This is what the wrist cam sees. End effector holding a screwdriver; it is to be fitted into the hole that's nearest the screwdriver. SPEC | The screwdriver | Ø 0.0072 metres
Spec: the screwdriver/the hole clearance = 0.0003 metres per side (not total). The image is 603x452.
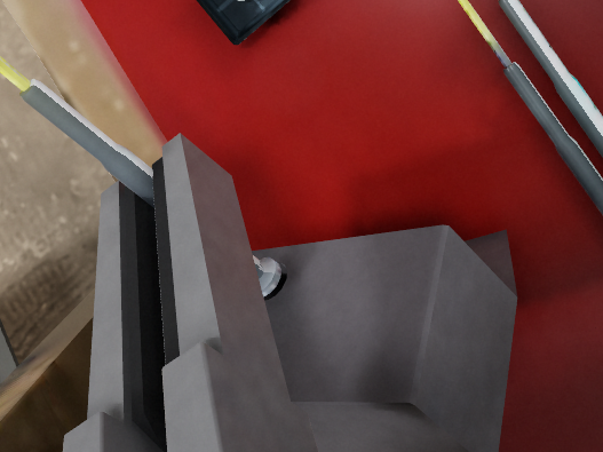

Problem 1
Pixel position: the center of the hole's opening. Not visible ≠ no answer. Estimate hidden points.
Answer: (270, 281)

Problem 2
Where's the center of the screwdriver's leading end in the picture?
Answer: (267, 280)

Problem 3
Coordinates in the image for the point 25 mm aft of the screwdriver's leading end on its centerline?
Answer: (173, 204)

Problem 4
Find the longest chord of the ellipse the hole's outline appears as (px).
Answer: 43 px

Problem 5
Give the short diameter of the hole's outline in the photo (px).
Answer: 27 px

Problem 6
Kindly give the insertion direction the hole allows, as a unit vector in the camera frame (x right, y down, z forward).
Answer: [0.62, 0.65, 0.44]

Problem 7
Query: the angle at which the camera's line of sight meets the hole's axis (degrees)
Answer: 52.0 degrees

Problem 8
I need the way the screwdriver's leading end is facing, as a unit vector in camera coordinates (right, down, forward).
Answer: [0.64, 0.63, 0.44]

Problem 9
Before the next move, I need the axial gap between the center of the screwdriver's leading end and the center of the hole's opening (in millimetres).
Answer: 2.7 mm

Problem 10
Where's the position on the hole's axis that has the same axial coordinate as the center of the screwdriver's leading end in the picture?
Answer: (261, 273)

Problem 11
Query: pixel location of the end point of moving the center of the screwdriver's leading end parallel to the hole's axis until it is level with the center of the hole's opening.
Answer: (276, 288)

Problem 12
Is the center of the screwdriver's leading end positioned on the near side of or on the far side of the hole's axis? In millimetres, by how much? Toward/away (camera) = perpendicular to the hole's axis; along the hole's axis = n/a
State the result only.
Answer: near side, 2.7 mm

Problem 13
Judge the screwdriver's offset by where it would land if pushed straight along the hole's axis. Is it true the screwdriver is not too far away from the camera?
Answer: Yes

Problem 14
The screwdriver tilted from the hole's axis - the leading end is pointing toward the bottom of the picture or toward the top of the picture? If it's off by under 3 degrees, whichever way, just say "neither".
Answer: neither

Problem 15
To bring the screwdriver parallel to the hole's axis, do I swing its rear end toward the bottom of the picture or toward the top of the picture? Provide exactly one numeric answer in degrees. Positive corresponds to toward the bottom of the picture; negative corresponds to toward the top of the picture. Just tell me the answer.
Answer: -1.1
